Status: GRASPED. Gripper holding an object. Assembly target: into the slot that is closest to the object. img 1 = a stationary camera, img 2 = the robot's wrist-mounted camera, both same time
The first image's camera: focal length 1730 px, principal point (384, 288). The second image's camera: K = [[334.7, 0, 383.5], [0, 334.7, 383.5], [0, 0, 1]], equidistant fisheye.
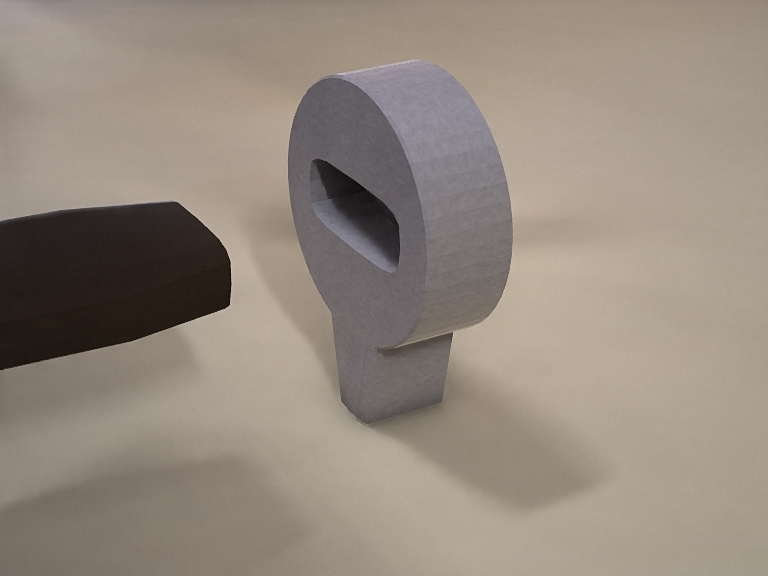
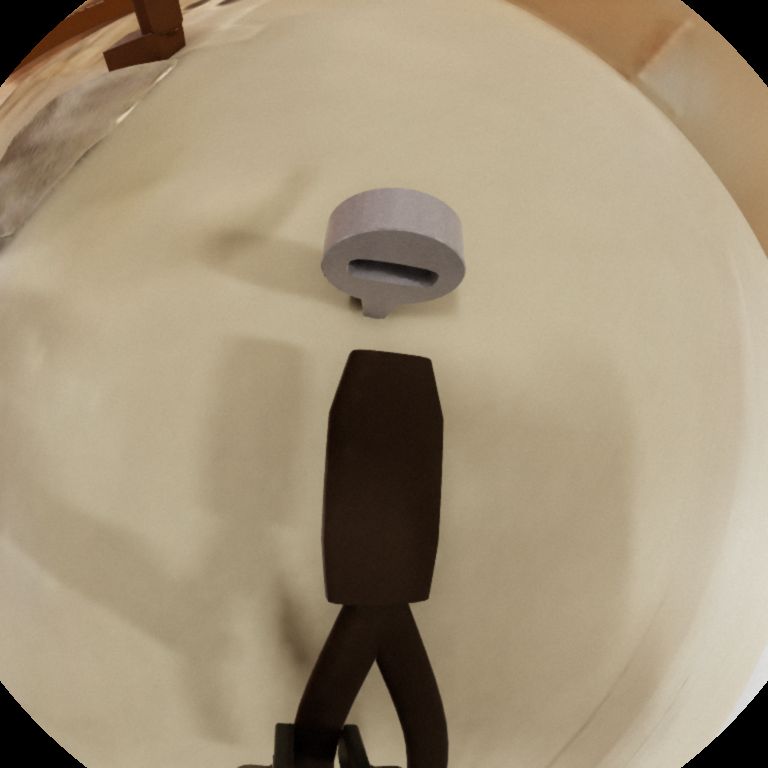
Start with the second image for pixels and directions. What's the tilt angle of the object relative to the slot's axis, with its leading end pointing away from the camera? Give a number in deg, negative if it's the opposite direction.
1

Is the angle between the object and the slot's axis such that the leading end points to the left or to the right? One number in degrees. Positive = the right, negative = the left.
-2

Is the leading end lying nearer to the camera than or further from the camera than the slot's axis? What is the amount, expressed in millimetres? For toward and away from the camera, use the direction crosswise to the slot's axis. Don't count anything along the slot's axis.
further, 0.6 mm

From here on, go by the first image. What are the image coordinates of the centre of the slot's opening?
(353, 214)

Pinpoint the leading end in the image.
(199, 252)

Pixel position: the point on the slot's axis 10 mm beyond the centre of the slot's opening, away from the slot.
(307, 224)

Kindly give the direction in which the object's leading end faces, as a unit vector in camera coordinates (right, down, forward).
[0.84, -0.20, 0.50]

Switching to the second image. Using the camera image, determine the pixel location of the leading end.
(389, 357)

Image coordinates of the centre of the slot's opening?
(393, 273)

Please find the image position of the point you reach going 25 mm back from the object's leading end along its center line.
(387, 431)

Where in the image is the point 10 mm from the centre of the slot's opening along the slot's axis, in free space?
(392, 297)

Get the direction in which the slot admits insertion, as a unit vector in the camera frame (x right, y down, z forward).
[0.05, -0.98, 0.21]

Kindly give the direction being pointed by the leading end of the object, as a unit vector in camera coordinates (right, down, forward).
[0.02, -0.97, 0.24]

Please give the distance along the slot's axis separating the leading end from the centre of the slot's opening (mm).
32.9 mm

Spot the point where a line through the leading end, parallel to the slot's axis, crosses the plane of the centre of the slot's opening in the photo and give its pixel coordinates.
(393, 274)

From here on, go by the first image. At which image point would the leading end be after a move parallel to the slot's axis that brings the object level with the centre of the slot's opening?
(353, 217)

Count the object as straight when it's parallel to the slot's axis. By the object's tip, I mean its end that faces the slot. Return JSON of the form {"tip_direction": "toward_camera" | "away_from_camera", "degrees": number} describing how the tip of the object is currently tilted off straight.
{"tip_direction": "away_from_camera", "degrees": 2}
